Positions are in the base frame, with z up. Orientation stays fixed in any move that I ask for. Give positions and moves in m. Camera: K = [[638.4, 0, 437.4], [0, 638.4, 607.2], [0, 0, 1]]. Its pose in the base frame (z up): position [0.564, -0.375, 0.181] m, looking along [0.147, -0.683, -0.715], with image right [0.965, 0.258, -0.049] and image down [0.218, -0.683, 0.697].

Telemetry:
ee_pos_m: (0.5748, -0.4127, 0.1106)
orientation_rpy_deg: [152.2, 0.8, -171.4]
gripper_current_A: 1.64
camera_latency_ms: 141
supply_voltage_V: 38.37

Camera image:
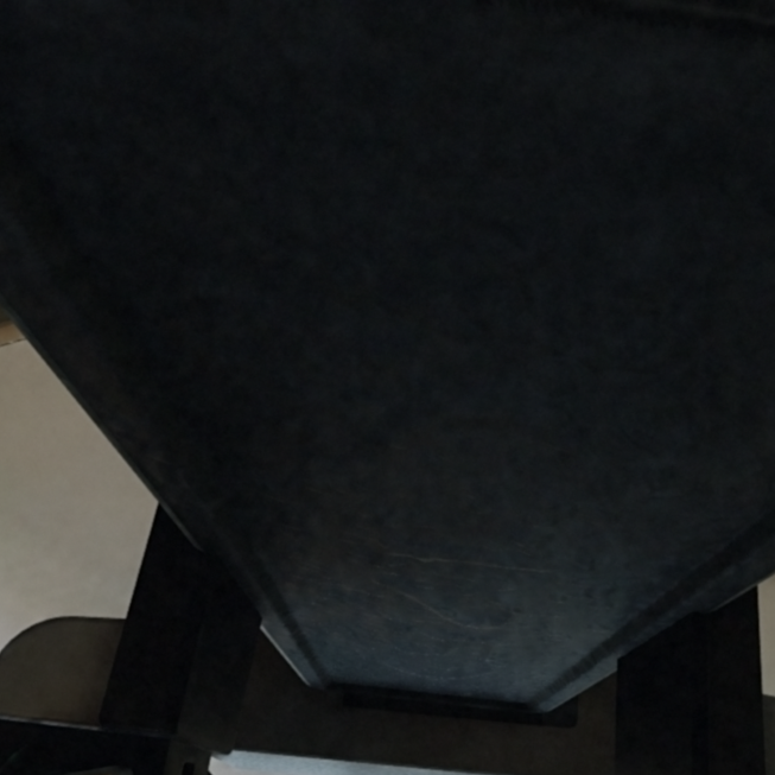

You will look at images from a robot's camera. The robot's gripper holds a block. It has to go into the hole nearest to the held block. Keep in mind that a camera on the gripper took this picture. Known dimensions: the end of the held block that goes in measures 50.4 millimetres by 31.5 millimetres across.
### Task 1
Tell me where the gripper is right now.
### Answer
(0.5748, -0.4127, 0.1106)

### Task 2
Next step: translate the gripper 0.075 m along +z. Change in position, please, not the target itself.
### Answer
(0.0000, 0.0000, 0.0750)

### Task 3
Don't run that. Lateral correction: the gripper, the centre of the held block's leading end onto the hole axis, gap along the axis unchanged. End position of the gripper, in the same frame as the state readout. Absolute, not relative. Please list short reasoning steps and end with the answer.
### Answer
Now at (0.5748, -0.4127, 0.1106)
Move by (0.0053, 0.0006, 0.0006)
x: 0.5748 + 0.0053 = 0.5801
y: -0.4127 + 0.0006 = -0.4121
z: 0.1106 + 0.0006 = 0.1112
So: (0.5801, -0.4121, 0.1112)
